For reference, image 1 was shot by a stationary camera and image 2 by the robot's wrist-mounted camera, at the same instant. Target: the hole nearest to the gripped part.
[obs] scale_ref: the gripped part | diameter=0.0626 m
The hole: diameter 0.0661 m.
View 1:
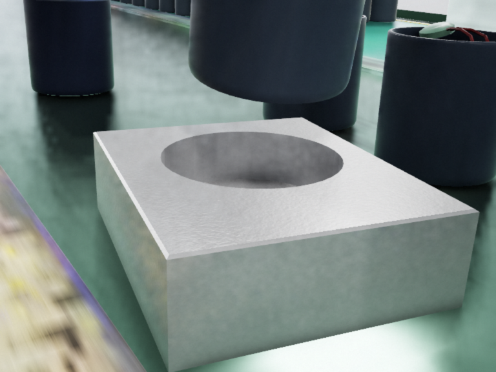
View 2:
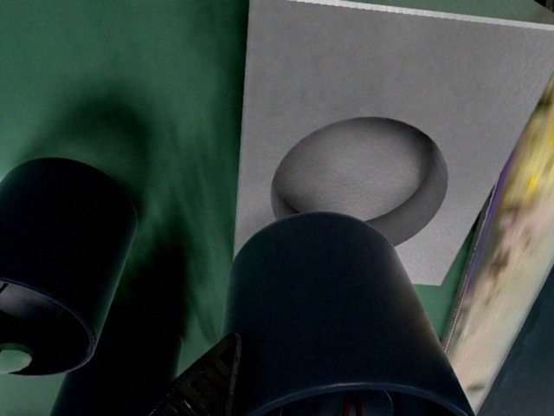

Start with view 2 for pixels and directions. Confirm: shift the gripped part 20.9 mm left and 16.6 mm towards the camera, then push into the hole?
No. That move goes the wrong way. Tilt the gripped part's tail end 3.8° left and 10.6° away from the camera, pivoting on its leading end. Shift the gripped part 20.9 mm right and 16.6 mm towards the camera. Then guide it straight in.
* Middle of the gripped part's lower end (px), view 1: (268, 73)
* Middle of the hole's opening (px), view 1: (252, 156)
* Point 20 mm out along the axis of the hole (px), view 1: (254, 102)
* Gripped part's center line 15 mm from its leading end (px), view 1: (272, 35)
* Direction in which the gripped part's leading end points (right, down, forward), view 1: [-0.10, 0.85, 0.52]
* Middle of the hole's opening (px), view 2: (357, 195)
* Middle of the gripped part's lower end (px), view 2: (314, 283)
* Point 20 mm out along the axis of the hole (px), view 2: (366, 231)
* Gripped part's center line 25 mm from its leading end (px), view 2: (322, 334)
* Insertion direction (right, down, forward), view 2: [-0.01, -0.64, 0.77]
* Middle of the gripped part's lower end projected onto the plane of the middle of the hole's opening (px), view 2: (309, 234)
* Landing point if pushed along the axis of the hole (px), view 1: (265, 136)

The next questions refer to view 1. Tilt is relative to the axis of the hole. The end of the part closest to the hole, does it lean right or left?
It leans left.

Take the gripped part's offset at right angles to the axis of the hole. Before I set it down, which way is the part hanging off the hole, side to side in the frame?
Right
